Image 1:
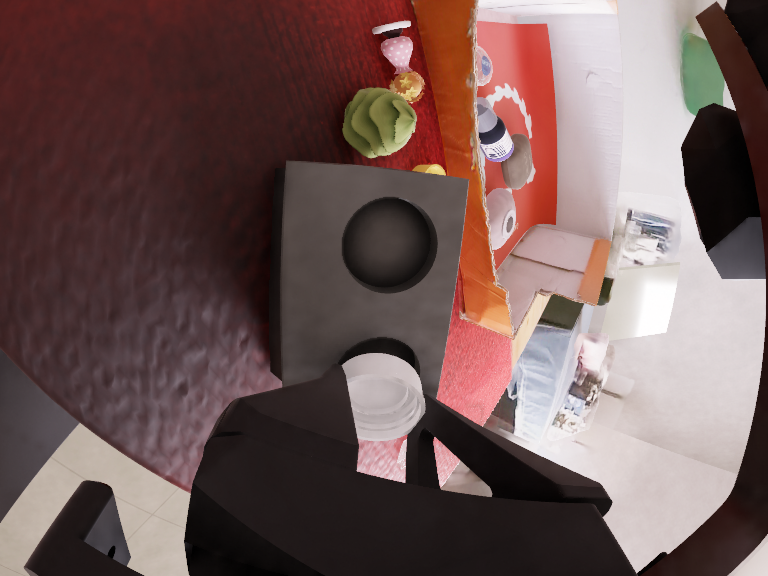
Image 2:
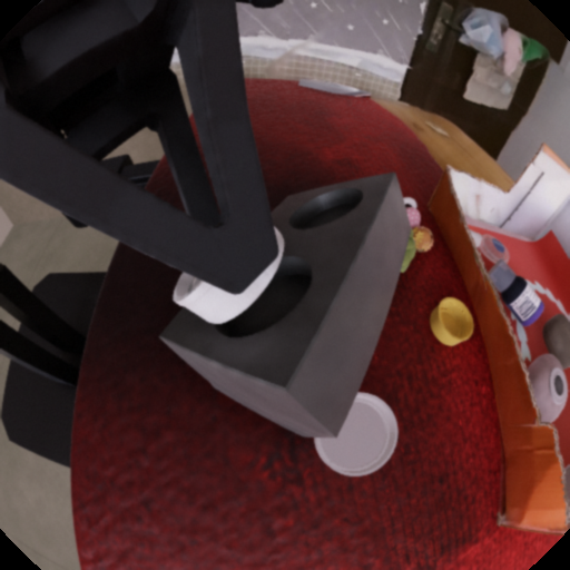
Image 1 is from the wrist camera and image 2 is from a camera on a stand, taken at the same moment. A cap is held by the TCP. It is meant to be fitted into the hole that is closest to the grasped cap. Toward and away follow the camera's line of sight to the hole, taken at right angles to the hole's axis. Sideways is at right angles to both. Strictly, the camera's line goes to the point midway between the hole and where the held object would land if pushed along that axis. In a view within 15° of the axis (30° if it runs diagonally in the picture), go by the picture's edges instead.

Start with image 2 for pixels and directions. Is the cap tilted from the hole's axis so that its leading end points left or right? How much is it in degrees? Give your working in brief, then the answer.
Leading end at (245, 277)
10 mm back along its center line: (219, 257)
If it were straight, that would be at (226, 251)
The difference has a component of 8.9 px left
At about 3.53 px/mm, that's 8.9 / 3.53 = 2.5 mm
Its tail end leans asin(2.5 / 10) = 14° that way, so its leading end points right
Answer: 14° right
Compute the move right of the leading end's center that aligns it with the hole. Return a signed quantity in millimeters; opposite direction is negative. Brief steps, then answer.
Leading end at (245, 277), hole at (259, 292)
Gap along the axis ≈ 6.2 mm
Pushed straight in, it lands at (255, 292)
Its miss has a component of 3.5 px left
Scale that way ≈ 3.24 px/mm
Offset = 3.5 / 3.24 = 1.1 mm
Answer: 1.1
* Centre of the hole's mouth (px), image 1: (378, 376)
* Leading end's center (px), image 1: (376, 385)
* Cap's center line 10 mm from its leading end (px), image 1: (376, 403)
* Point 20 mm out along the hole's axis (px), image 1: (388, 405)
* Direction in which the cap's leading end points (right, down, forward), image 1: [0.02, -0.43, 0.90]
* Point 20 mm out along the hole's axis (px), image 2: (223, 240)
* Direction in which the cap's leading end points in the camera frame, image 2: [0.66, 0.57, 0.49]
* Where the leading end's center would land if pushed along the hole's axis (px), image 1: (374, 377)
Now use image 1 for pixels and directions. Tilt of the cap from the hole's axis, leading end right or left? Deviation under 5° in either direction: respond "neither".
Right
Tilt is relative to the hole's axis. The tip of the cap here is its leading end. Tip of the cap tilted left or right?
Right
